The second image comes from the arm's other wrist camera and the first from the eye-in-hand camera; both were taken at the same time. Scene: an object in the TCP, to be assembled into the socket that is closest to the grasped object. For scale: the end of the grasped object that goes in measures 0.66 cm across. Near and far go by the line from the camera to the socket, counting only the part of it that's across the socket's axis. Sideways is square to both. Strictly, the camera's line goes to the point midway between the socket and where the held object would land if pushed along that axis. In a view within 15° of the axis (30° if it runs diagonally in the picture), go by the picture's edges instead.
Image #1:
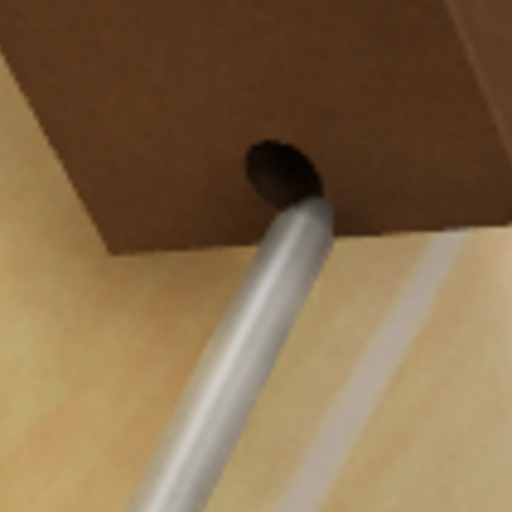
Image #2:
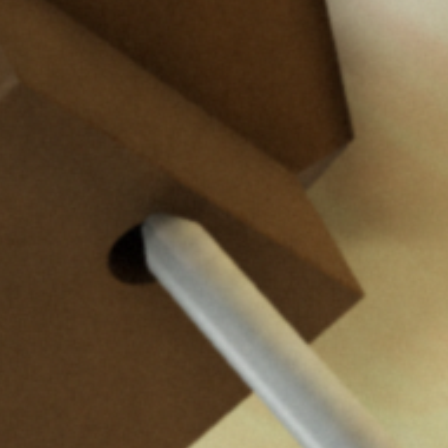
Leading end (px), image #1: (317, 206)
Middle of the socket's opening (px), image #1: (283, 176)
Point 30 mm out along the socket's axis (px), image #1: (135, 371)
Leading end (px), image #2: (156, 225)
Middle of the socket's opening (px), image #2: (150, 252)
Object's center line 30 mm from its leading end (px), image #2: (323, 424)
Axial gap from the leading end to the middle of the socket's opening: 0.9 mm
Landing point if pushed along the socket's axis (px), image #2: (152, 218)
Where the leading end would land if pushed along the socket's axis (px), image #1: (321, 201)
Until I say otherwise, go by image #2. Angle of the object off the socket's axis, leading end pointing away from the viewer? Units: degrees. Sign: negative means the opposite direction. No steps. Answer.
2
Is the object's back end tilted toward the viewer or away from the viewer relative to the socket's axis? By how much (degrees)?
Toward, 2 deg
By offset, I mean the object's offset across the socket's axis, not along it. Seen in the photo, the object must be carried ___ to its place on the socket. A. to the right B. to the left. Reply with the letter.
B
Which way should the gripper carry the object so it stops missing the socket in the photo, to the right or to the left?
It should carry it to the left.
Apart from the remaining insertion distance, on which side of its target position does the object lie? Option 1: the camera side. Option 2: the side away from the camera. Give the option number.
1
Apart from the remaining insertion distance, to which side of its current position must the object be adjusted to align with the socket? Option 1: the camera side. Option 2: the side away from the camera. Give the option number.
2
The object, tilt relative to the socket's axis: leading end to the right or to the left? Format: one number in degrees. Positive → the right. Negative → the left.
-9
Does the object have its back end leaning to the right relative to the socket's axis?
Yes
